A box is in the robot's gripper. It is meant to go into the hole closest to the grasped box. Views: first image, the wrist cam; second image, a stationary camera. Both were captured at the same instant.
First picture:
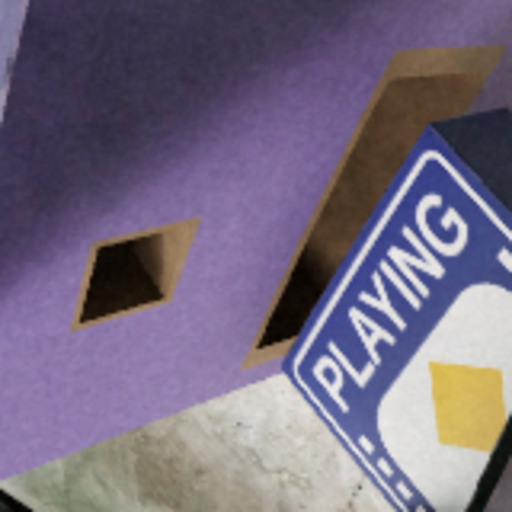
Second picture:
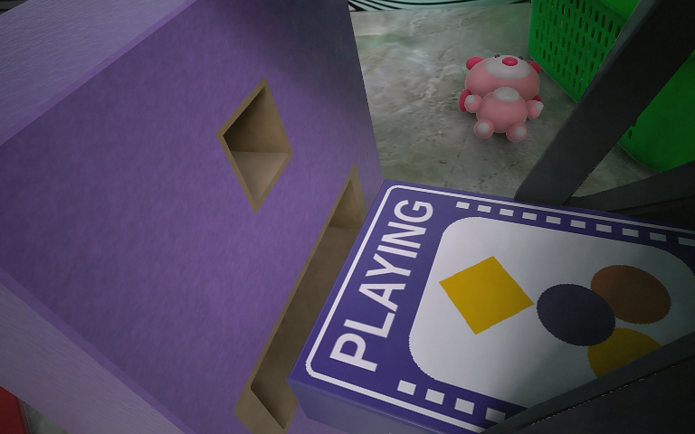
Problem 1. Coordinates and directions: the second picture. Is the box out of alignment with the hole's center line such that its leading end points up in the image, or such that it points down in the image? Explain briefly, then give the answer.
Leading end at (349, 285)
50 mm back along its center line: (569, 339)
If it were straight, that would be at (572, 319)
The difference has a component of 21.2 px down in the image
At about 4.89 px/mm, that's 21.2 / 4.89 = 4.3 mm
Its rear end leans asin(4.3 / 50) = 5° that way, so its leading end points up in the image
So: Up
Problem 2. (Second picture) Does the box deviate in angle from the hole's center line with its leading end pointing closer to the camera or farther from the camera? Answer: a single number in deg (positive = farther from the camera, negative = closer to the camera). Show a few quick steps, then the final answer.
Leading end at (349, 285)
50 mm back along its center line: (569, 339)
If it were straight, that would be at (572, 319)
The difference has a component of 0.8 px farther from the camera
At about 0.56 px/mm, that's 0.8 / 0.56 = 1.4 mm
Its rear end leans asin(1.4 / 50) = 2° that way, so its leading end points closer to the camera
So: -2
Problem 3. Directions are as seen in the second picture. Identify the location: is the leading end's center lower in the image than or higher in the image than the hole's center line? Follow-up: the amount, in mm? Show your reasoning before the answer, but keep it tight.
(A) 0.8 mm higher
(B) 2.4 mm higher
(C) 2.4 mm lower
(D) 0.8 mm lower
Leading end at (349, 285), hole at (321, 290)
Gap along the axis ≈ 7.6 mm
Pushed straight in, it lands at (321, 280)
Its miss has a component of 9.6 px up in the image
Scale that way ≈ 3.96 px/mm
Offset = 9.6 / 3.96 = 2.4 mm
So: B
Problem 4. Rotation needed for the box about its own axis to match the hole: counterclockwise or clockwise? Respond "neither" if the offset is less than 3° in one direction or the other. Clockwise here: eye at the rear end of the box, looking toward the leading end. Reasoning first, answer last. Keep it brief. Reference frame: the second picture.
Across its leading end, its midline runs from (295, 400) to (387, 202)
Matched to the hole, that would run from (295, 400) to (387, 203)
So it's rolled about 0°
So: neither
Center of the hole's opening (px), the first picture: (360, 217)
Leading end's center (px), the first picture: (381, 243)
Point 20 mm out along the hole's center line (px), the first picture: (429, 299)
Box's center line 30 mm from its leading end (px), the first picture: (496, 376)
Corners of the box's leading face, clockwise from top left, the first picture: (426, 120), (506, 103), (350, 334), (276, 367)
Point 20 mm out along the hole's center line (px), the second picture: (396, 302)
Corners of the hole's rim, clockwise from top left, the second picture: (350, 178), (364, 231), (283, 430), (249, 388)
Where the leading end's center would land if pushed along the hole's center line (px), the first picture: (356, 212)
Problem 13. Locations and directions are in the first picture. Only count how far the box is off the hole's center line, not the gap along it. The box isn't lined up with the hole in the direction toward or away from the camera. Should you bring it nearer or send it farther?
Farther
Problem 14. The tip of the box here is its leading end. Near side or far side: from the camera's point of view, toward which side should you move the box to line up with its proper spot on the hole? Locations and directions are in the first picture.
Far side
